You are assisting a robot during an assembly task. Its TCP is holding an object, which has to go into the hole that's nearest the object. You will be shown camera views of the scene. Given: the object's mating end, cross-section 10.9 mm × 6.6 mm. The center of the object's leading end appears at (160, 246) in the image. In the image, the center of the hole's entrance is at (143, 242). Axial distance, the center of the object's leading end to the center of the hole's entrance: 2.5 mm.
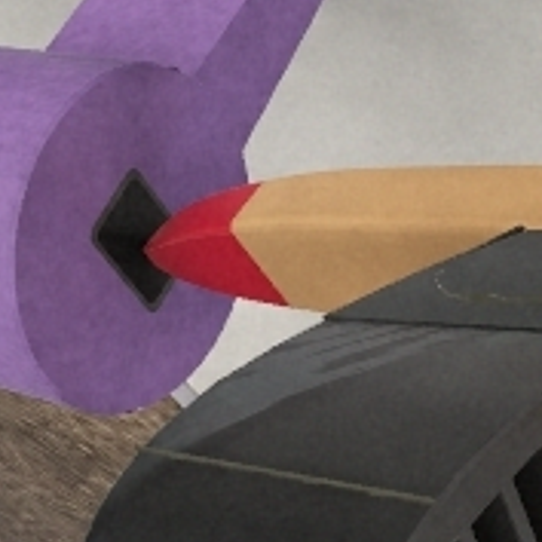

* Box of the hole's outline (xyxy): [94, 174, 188, 307]
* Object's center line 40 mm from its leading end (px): (433, 244)
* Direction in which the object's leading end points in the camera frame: [-0.66, -0.02, 0.75]
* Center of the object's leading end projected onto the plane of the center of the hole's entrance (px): (142, 242)
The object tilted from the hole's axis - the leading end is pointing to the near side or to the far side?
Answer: Far side
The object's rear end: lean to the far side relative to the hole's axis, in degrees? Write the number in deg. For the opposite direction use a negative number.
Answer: -16
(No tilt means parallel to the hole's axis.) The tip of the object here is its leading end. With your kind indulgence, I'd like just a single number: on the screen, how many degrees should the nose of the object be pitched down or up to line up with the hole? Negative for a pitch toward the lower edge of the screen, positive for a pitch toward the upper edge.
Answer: +6°
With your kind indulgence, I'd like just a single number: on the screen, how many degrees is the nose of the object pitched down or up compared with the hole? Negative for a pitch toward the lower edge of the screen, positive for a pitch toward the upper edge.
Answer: -6°
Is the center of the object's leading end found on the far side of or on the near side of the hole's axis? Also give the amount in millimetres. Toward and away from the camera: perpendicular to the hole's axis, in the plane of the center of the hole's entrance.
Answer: Near side, 0.1 mm
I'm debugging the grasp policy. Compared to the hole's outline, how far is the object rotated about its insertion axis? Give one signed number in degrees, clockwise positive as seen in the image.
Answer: 7°
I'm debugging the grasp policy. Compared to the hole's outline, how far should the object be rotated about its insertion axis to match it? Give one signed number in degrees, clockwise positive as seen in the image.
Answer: -7°
